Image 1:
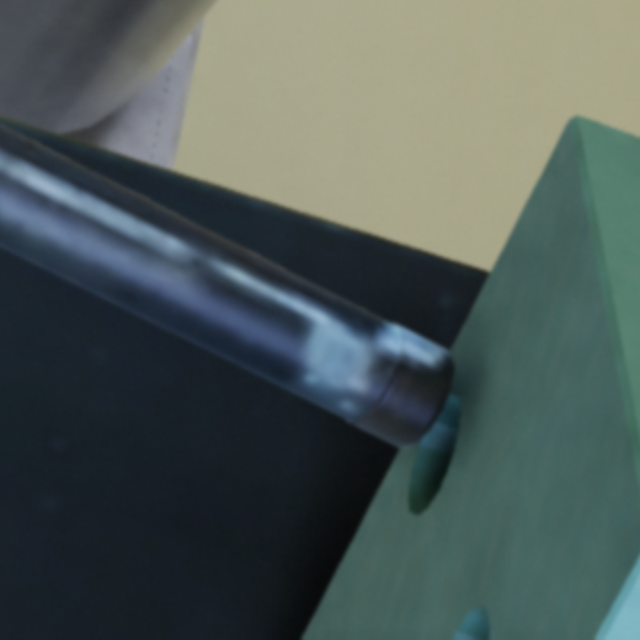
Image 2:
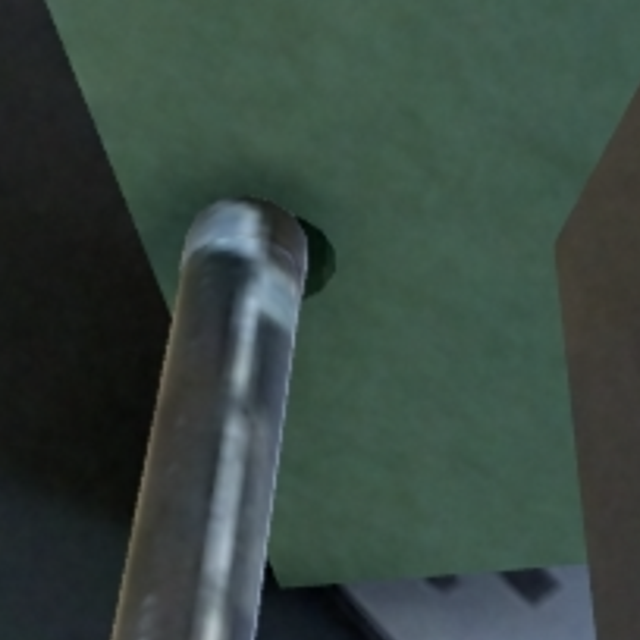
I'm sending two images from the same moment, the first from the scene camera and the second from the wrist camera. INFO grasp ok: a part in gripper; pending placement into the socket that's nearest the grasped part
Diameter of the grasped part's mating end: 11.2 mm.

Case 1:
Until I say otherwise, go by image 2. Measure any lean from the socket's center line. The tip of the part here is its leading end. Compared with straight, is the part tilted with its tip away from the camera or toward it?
It's tilted with its tip away from the camera.
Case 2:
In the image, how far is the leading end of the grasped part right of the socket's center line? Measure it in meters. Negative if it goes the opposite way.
-0.002
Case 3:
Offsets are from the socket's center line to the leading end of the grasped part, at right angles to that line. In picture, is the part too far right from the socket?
No
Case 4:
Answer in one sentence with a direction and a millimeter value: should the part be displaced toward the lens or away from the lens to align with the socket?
It should be displaced 5 mm away from the lens.
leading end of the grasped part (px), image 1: (426, 400)
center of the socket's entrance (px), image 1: (434, 455)
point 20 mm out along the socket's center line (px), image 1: (251, 394)
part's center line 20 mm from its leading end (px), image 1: (259, 316)
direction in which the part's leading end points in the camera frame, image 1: [0.82, 0.44, 0.37]
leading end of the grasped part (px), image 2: (247, 241)
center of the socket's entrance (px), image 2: (267, 258)
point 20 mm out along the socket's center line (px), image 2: (246, 420)
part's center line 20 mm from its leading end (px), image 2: (226, 377)
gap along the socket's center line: 0.003 m
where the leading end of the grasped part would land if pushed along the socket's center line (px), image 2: (251, 215)
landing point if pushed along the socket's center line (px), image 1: (457, 410)
